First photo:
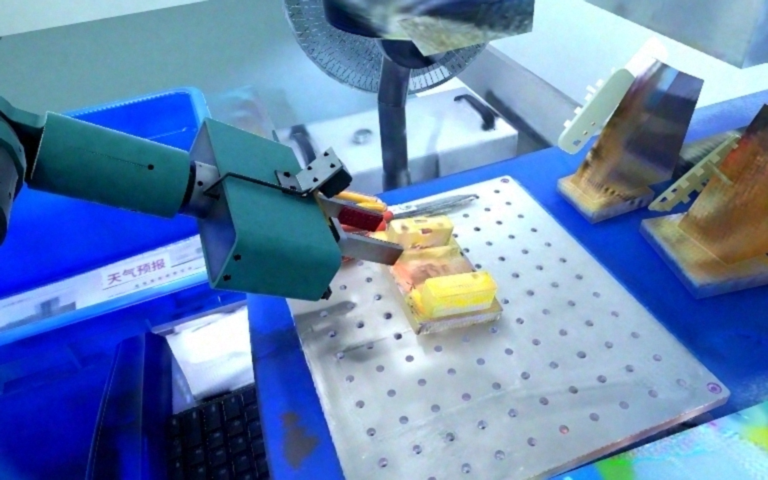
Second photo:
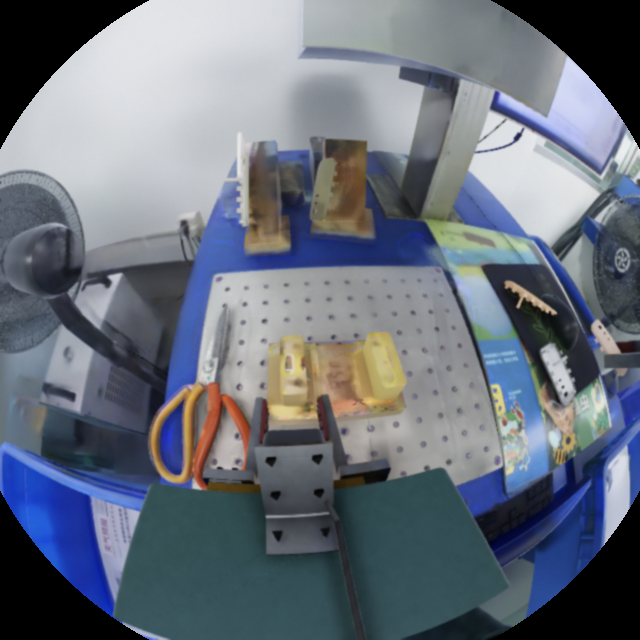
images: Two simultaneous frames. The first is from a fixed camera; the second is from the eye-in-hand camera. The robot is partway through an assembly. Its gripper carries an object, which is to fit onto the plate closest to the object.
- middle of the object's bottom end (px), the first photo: (430, 279)
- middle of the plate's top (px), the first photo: (459, 303)
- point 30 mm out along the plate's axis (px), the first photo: (459, 277)
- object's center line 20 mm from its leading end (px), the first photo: (435, 262)
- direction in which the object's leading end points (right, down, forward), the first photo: [-0.16, 0.77, 0.61]
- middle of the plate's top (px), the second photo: (348, 368)
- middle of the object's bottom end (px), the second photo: (332, 382)
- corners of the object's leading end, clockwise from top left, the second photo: (269, 350), (382, 346), (402, 414), (268, 425)
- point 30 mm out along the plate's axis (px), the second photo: (353, 356)
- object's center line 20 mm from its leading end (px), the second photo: (335, 370)
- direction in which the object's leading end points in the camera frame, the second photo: [-0.07, 0.70, 0.71]
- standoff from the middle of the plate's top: 18 mm
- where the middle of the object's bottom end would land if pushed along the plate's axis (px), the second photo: (331, 388)
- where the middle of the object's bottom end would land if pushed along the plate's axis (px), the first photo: (430, 294)

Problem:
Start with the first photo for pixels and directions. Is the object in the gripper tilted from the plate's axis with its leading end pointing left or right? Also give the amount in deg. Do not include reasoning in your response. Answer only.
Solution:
13 deg left

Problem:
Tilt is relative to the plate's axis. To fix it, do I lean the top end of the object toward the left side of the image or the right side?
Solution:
Left side

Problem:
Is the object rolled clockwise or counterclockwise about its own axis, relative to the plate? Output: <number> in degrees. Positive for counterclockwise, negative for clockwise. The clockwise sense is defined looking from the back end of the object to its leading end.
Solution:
0

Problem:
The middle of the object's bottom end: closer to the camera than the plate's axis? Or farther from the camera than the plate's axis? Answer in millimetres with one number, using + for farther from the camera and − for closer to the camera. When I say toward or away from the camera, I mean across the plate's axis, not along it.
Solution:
+10

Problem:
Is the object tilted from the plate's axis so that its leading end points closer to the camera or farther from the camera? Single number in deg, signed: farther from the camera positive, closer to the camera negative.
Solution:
-2

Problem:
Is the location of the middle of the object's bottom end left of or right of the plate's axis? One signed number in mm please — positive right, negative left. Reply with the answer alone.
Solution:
-24
